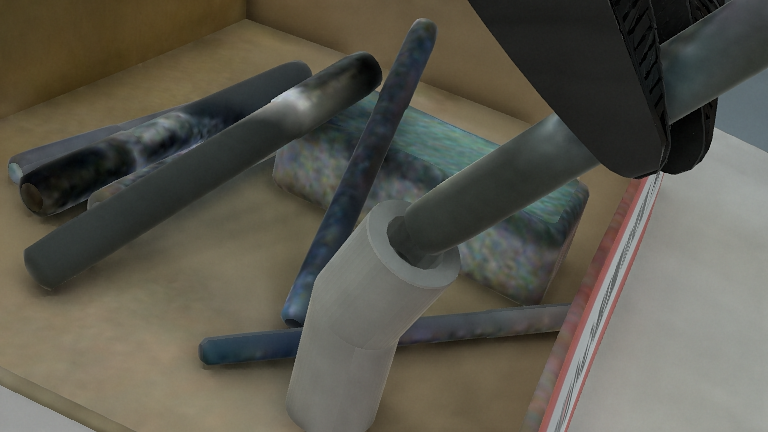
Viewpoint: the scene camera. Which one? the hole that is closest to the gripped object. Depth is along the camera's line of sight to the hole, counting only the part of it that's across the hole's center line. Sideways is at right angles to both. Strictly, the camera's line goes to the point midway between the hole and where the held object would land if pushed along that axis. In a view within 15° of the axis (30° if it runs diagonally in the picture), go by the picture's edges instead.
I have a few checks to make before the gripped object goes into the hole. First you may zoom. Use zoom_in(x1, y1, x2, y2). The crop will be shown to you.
zoom_in(370, 0, 660, 290)
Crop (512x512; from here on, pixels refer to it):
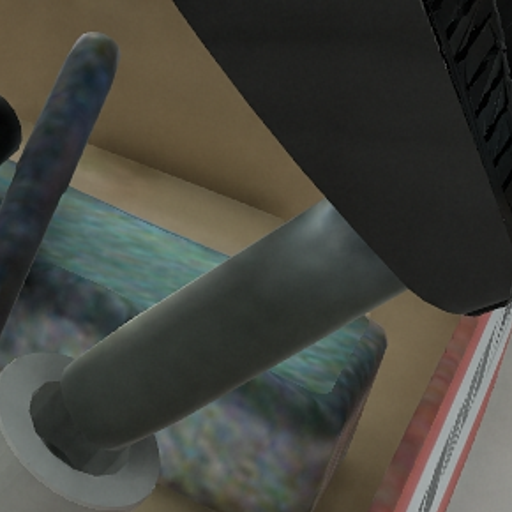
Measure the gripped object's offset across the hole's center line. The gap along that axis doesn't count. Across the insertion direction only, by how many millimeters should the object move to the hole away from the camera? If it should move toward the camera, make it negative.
-1.8 mm
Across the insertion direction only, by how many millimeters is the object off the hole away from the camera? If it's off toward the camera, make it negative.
+1.8 mm
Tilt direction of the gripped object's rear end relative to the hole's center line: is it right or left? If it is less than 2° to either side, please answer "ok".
right
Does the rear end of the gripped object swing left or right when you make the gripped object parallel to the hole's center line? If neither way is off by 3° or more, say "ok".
left
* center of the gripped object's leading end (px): (88, 410)
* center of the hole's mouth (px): (80, 427)
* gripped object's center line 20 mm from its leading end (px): (199, 343)
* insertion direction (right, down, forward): [-0.50, 0.60, 0.63]
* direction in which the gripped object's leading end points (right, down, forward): [-0.70, 0.44, 0.56]
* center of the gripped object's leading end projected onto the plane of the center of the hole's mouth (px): (81, 417)
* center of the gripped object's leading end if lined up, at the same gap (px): (86, 420)
